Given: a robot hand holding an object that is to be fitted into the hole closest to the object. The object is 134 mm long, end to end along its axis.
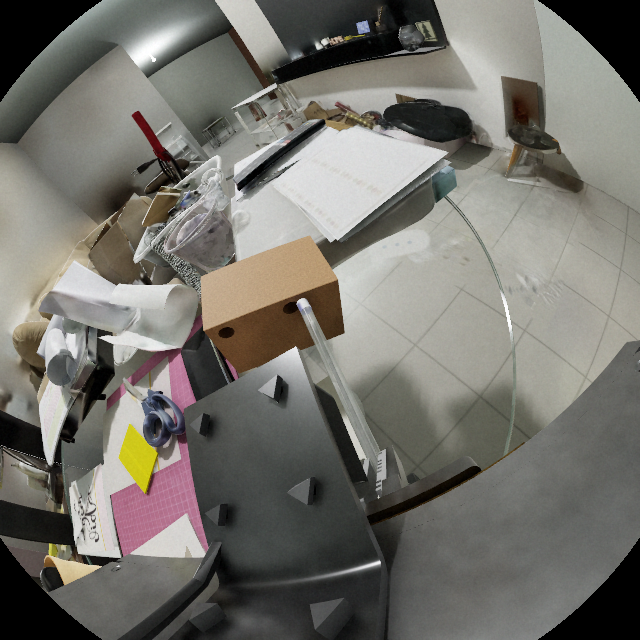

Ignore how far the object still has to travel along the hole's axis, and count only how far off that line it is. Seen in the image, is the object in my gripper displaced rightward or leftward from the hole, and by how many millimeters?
Rightward, 8.4 mm
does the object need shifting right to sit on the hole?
no
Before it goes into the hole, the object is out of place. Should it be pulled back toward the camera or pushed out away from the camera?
Pushed out
